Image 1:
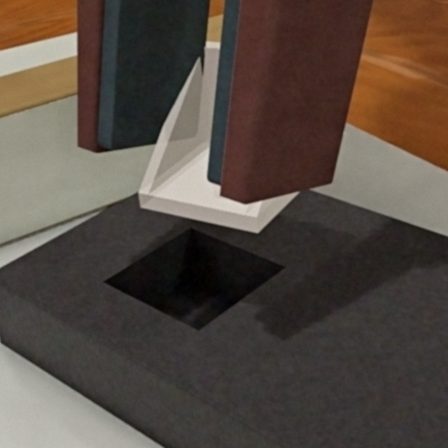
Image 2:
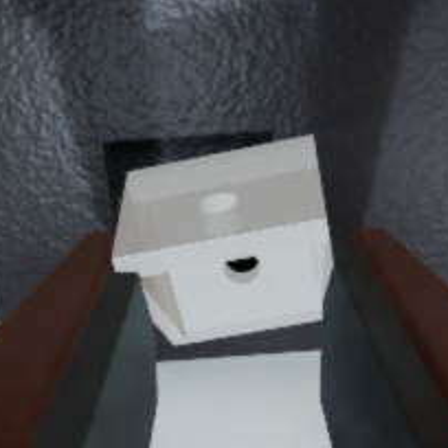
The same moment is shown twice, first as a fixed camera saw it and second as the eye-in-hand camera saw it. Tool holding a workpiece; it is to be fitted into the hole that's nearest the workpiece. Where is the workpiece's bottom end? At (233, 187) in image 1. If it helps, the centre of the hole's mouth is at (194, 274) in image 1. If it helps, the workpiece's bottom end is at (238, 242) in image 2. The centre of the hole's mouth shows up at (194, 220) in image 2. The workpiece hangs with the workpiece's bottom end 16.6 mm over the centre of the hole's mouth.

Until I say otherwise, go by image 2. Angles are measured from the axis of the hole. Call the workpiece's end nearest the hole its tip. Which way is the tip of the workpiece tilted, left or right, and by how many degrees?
Right, 3.3 degrees
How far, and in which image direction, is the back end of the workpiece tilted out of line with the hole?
3.3° to the left
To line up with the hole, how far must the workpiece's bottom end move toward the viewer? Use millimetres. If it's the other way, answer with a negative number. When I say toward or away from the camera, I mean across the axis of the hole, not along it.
-4.3
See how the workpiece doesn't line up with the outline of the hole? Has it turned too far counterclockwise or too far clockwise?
counterclockwise
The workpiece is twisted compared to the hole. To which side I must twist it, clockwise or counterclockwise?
Clockwise
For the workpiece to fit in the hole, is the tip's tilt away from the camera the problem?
No
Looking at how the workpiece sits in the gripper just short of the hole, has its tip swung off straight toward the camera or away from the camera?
Its tip has swung 1.9° toward the camera.
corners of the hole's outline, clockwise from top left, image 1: (102, 281), (190, 227), (286, 267), (198, 330)
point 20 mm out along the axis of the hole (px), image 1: (189, 169)
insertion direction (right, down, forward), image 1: [0.07, 0.84, 0.54]
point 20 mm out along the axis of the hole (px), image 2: (198, 293)
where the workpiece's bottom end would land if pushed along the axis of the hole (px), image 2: (230, 185)
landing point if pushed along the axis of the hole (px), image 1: (234, 273)
